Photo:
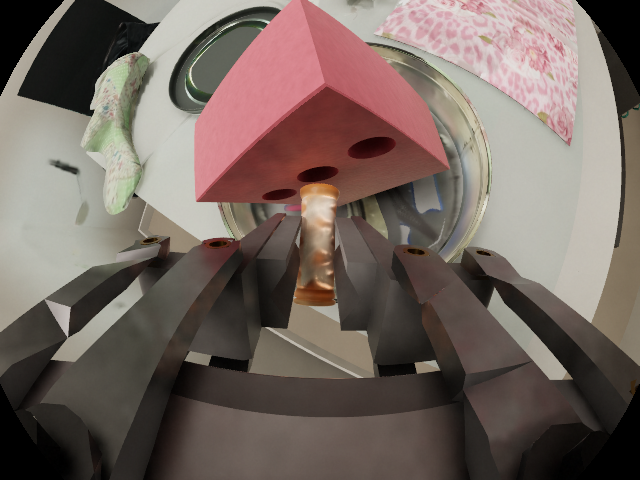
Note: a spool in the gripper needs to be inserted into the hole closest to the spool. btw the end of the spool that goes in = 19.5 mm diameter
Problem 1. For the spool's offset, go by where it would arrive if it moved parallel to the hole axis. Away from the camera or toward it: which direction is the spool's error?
Away from the camera.
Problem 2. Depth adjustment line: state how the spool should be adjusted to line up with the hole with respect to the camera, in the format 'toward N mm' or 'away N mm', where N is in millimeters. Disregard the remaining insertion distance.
toward 6.5 mm
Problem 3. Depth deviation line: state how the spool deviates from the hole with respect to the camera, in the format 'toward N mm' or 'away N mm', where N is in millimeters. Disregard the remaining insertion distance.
away 6.5 mm
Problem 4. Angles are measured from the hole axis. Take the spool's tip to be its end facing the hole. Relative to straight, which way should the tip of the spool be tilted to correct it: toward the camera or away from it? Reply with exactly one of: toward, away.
toward
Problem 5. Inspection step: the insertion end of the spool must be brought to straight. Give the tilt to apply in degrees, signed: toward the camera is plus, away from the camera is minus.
5°
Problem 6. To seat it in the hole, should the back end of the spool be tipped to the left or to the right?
right
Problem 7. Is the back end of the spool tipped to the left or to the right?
left
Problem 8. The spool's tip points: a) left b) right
b
